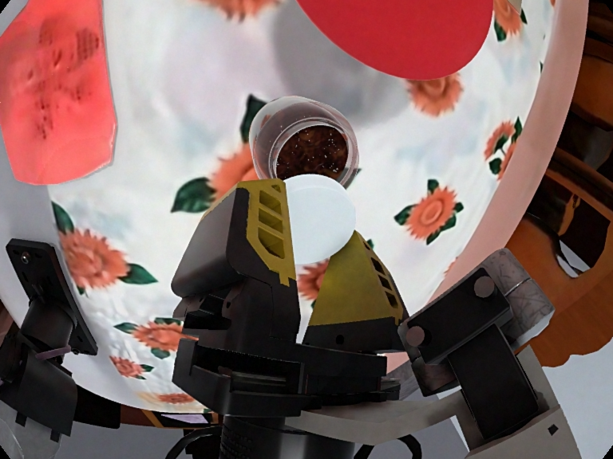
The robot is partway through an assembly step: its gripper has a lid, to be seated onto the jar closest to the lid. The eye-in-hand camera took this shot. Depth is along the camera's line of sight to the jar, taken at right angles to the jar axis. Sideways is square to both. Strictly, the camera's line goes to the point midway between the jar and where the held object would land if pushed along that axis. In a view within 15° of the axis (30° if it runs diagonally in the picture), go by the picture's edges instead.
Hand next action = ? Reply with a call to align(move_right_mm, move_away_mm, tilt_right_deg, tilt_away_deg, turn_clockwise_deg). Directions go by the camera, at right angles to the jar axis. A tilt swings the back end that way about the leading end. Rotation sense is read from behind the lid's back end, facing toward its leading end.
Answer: align(22.2, -20.4, 6, -2, 0)
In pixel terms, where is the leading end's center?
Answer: [305, 217]
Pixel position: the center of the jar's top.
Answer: [318, 166]
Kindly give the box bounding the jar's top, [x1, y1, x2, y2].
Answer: [272, 121, 359, 207]
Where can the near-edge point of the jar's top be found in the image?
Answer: [294, 128]
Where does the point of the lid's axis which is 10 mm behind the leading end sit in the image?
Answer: [308, 228]
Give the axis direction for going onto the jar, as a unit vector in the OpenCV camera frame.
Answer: [-0.28, -0.56, 0.78]
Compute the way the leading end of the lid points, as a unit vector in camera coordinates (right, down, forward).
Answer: [-0.20, -0.63, 0.75]
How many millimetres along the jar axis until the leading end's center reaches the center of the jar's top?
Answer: 5.4 mm
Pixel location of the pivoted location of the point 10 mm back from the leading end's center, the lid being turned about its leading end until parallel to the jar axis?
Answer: [310, 227]
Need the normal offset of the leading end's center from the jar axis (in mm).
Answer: 30.1 mm
